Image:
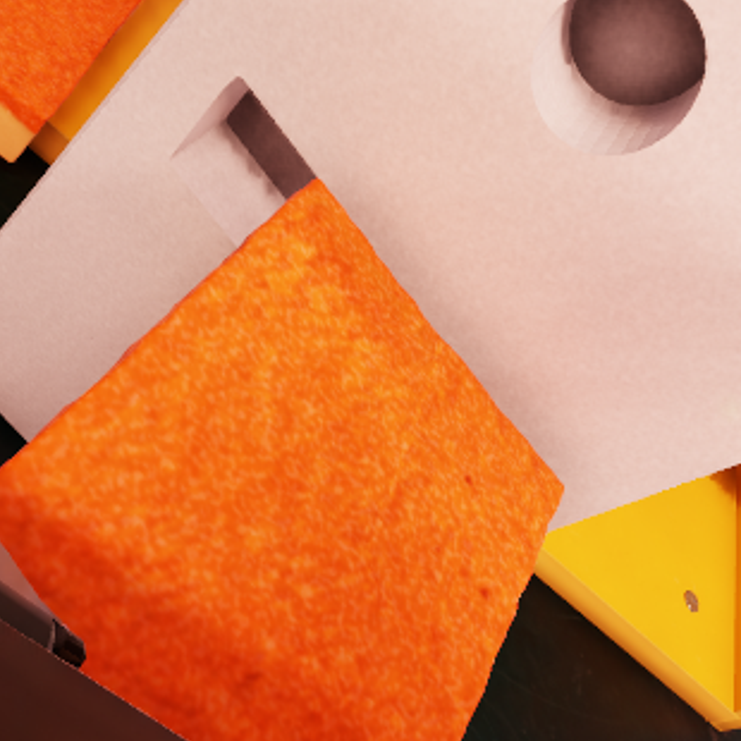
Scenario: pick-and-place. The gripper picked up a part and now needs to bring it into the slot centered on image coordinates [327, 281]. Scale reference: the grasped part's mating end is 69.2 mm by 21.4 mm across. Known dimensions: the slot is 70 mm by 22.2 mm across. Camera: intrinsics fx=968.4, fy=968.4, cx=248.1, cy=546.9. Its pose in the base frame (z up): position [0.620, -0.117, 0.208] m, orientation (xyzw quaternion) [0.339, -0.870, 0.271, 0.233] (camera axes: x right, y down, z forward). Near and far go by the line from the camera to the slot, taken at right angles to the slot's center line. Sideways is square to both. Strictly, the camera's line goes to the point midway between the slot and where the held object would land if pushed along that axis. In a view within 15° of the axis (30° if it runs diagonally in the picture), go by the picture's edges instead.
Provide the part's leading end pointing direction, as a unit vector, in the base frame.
[0.00, -1.00, -0.02]
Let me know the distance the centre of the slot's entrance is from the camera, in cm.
17.8 cm
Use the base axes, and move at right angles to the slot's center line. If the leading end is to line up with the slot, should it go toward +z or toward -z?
-z
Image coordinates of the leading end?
[408, 367]
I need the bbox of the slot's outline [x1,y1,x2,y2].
[163, 73, 492, 451]
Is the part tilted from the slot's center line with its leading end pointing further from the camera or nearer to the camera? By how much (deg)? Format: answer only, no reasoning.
Further, 1.1°
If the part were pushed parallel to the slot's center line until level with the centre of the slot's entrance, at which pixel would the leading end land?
[418, 353]
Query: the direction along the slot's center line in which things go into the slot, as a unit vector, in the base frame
[0.00, -1.00, 0.00]
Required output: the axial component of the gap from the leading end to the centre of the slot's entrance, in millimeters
4.6 mm
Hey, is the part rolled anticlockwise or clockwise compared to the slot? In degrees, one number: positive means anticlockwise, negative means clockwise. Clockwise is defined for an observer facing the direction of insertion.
1.1
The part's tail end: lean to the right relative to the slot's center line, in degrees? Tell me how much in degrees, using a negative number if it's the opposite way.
0.0
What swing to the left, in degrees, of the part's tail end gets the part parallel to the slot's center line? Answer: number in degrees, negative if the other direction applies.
0.0
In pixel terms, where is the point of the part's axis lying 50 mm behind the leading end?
[285, 542]
